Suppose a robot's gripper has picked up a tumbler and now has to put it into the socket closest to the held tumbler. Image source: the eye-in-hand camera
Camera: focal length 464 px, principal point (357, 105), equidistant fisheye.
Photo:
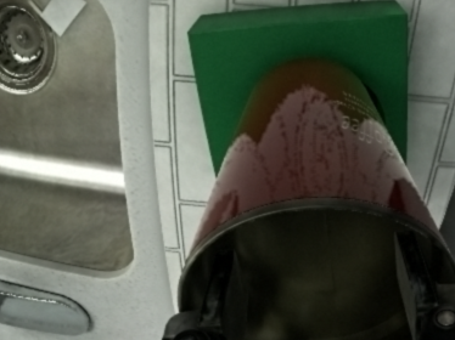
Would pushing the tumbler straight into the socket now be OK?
Not yet. Move the tumbler 6 mm right and 12 mm away from the camera. Then guide it straight in.
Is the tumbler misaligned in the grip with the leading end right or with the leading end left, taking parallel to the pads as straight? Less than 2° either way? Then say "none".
none
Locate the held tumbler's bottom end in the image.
(309, 115)
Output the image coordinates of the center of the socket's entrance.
(321, 130)
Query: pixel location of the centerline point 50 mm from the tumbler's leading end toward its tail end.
(311, 161)
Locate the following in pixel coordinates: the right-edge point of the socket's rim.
(385, 124)
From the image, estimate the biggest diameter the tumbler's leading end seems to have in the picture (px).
123 px
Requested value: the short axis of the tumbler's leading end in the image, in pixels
111 px
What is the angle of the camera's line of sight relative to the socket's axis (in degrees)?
28.5°
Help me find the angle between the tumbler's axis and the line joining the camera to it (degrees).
25.7°
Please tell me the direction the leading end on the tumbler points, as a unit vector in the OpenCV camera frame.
[-0.11, -0.41, 0.90]
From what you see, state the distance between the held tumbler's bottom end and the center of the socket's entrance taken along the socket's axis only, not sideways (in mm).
3 mm
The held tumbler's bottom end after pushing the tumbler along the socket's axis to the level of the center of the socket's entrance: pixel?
(309, 112)
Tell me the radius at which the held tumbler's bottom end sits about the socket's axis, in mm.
13 mm
